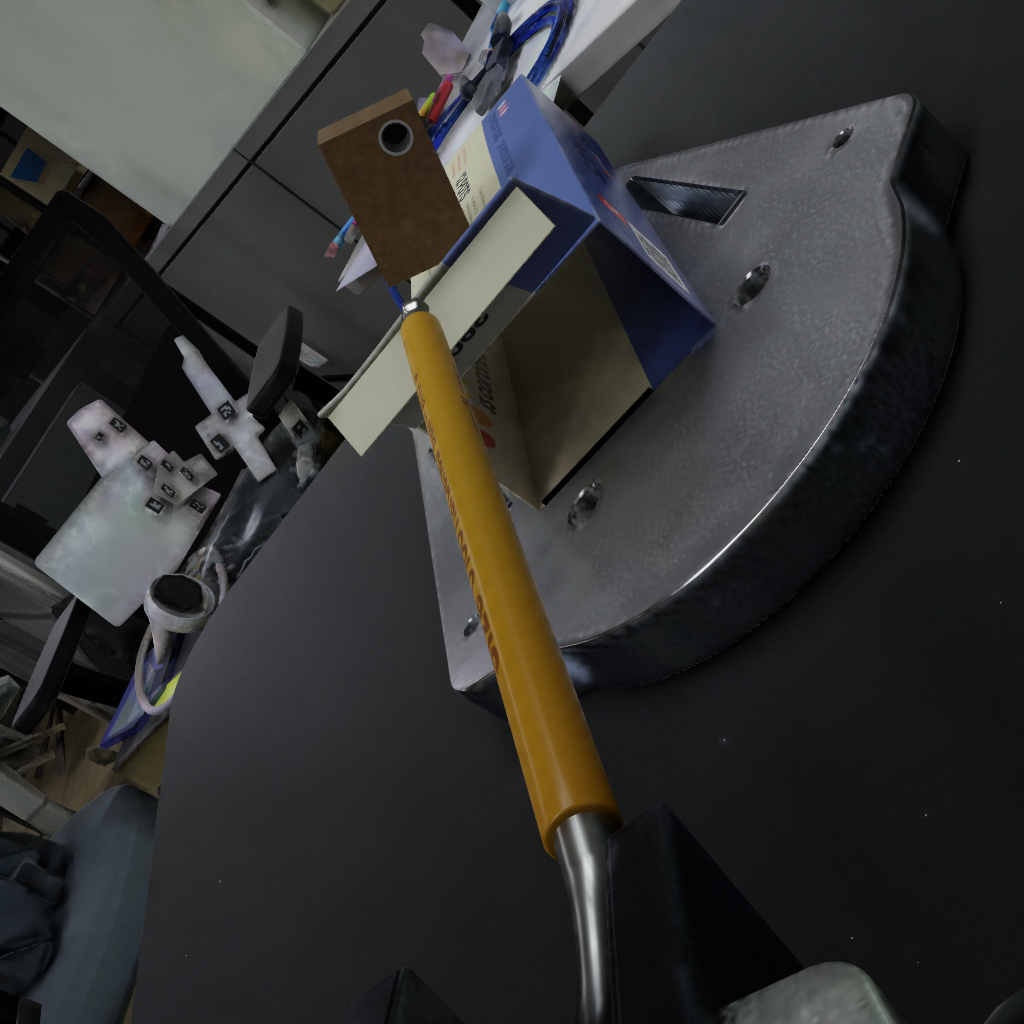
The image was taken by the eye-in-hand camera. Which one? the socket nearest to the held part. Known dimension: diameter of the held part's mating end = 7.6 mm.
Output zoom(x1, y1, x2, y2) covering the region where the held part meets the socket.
zoom(210, 40, 540, 370)
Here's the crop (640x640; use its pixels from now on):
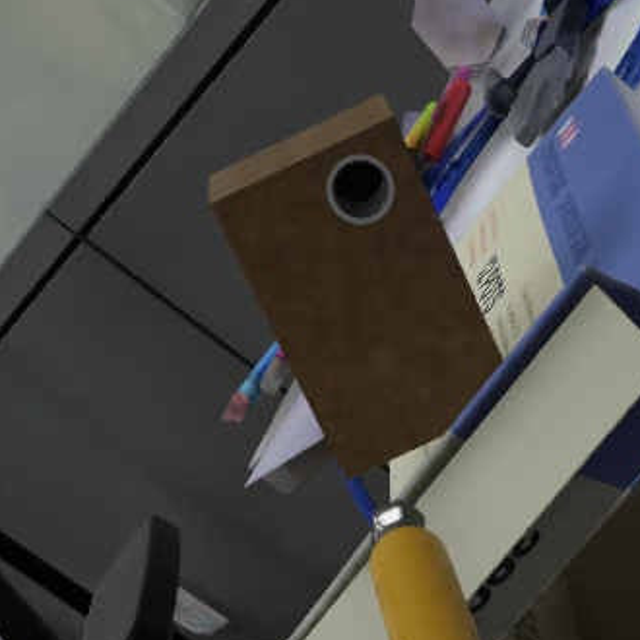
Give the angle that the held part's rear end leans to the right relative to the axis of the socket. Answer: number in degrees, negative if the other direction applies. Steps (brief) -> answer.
Leading end at [395, 521]
20 mm back along its center line: [419, 596]
If it were straight, that would be at [410, 583]
The difference has a component of 8.7 px to the right
At about 10.92 px/mm, that's 8.7 / 10.92 = 0.8 mm
Its rear end leans asin(0.8 / 20) = 2° that way, so its leading end points to the left
Final answer: 2
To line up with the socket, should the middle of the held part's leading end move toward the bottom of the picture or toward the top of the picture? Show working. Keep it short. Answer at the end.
Leading end at [395, 521], socket at [360, 189]
Gap along the axis ≈ 143.2 mm
Pushed straight in, it lands at [331, 257]
Its miss has a component of 66.7 px toward the bottom of the picture
Scale that way ≈ 6.74 px/mm
Offset = 66.7 / 6.74 = 9.9 mm
Final answer: Up
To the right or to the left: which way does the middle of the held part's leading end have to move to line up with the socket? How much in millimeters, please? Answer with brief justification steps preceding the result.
Leading end at [395, 521], socket at [360, 189]
Gap along the axis ≈ 143.2 mm
Pushed straight in, it lands at [331, 257]
Its miss has a component of 31.6 px to the left
Scale that way ≈ 6.56 px/mm
Offset = 31.6 / 6.56 = 4.8 mm
Final answer: 4.8 mm right
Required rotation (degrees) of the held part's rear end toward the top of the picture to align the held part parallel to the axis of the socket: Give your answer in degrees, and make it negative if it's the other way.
4
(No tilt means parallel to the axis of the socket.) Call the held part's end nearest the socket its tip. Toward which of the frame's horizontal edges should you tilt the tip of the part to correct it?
Toward the bottom edge
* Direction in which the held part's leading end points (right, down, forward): [-0.18, -0.49, 0.85]
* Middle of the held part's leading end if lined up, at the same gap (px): [441, 420]
